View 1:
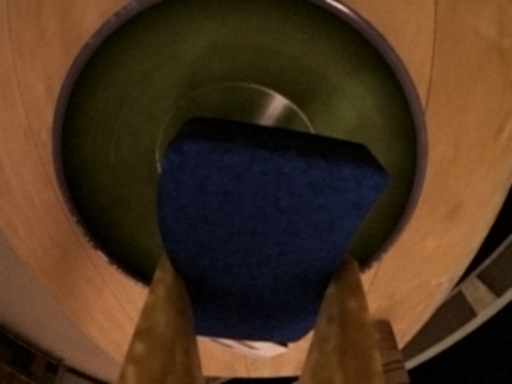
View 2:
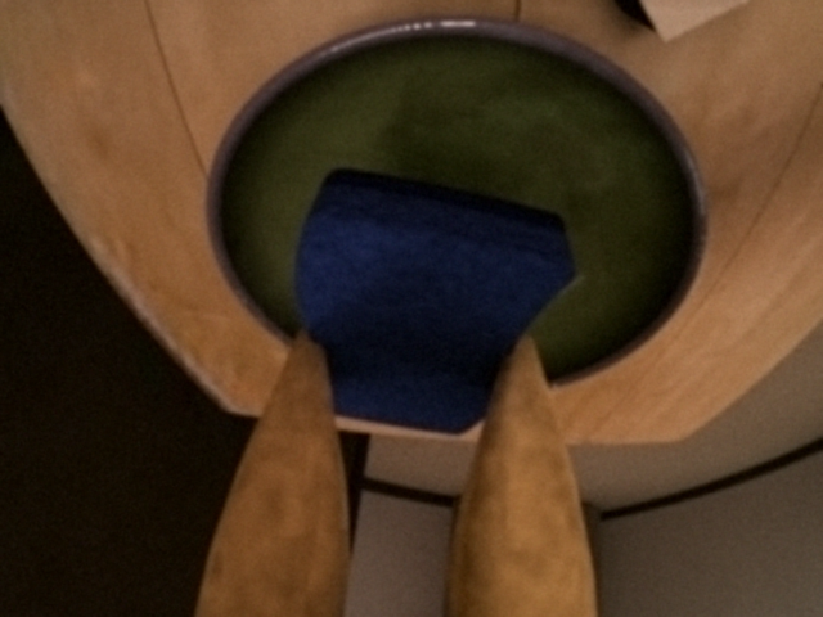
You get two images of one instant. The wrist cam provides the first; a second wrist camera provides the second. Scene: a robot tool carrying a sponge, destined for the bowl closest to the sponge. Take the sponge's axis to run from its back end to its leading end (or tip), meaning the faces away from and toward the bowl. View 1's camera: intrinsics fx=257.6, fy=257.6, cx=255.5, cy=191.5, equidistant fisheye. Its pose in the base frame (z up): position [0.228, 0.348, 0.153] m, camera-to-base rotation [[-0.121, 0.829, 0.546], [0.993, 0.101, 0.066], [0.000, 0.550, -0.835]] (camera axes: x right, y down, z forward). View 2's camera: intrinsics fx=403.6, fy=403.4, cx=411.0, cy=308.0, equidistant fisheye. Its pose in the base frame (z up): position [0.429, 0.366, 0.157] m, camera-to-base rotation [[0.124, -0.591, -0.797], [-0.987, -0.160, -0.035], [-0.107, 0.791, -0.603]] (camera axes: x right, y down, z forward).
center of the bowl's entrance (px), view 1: [231, 207]
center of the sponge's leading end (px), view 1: [257, 247]
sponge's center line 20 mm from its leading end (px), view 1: [257, 283]
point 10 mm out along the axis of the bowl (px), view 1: [229, 220]
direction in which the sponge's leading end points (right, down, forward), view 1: [0.00, -0.56, 0.83]
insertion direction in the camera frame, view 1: [0.00, -0.55, 0.84]
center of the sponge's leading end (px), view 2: [417, 314]
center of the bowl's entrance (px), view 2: [453, 291]
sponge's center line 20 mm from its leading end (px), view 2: [411, 362]
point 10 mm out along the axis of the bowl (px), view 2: [452, 311]
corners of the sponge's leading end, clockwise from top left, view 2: [305, 164], [571, 204], [476, 395], [331, 375]
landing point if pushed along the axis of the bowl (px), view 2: [422, 275]
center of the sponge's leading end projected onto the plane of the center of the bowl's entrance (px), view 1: [257, 220]

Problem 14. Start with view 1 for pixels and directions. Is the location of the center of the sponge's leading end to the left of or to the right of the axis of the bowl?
right

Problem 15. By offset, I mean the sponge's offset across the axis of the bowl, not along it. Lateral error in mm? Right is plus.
13.4 mm

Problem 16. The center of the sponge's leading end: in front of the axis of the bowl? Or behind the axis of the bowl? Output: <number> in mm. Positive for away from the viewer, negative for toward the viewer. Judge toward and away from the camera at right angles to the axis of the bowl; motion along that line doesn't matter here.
7.4

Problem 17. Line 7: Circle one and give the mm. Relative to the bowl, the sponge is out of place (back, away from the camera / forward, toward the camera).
Back, away from the camera, 7.4 mm

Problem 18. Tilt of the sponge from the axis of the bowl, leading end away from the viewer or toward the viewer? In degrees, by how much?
toward, 1°
